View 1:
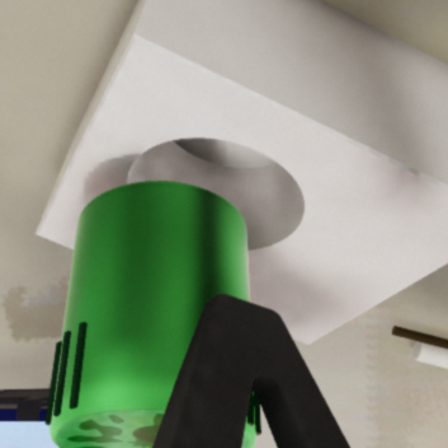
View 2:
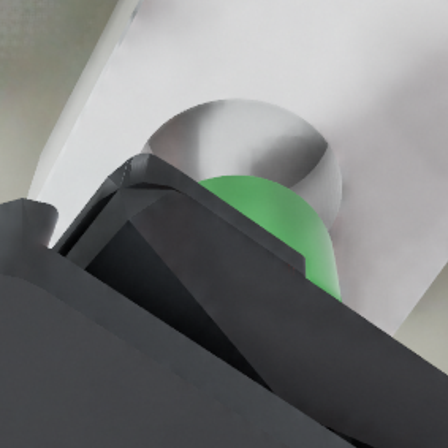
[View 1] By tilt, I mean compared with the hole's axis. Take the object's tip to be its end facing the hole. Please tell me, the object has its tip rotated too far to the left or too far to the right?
Too far to the left.

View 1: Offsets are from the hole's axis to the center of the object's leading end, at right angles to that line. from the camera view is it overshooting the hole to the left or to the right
to the left

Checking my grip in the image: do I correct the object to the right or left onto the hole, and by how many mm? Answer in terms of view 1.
Right, 9 mm

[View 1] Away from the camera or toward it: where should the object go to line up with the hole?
Toward it

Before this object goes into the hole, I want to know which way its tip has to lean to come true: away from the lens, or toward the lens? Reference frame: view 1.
Toward the lens

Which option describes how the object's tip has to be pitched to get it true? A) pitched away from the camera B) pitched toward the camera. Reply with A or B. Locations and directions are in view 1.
B

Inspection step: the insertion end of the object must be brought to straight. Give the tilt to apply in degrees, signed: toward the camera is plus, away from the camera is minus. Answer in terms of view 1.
1.9°
